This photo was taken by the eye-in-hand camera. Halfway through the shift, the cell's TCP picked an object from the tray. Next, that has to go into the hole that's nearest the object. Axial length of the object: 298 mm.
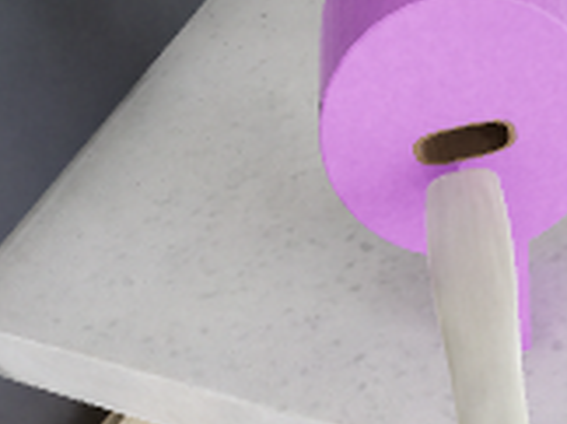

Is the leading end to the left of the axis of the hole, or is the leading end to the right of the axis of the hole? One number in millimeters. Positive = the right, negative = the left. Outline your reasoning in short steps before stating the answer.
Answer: Leading end at (461, 176), hole at (464, 142)
Gap along the axis ≈ 9.1 mm
Pushed straight in, it lands at (458, 153)
Its miss has a component of 7.0 px to the left
Scale that way ≈ 3.95 px/mm
Offset = 7.0 / 3.95 = 1.8 mm
Answer: -1.8
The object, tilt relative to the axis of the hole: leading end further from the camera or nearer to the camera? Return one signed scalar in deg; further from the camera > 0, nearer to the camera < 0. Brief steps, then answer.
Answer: Leading end at (461, 176)
50 mm back along its center line: (475, 310)
If it were straight, that would be at (475, 321)
The difference has a component of 9.9 px nearer to the camera
At about 3.35 px/mm, that's 9.9 / 3.35 = 3.0 mm
Its tail end leans asin(3.0 / 50) = 3° that way, so its leading end points further from the camera
Answer: 3
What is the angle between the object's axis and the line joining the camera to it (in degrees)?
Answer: 33
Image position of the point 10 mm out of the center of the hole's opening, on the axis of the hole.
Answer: (467, 168)
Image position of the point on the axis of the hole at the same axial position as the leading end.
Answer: (467, 166)
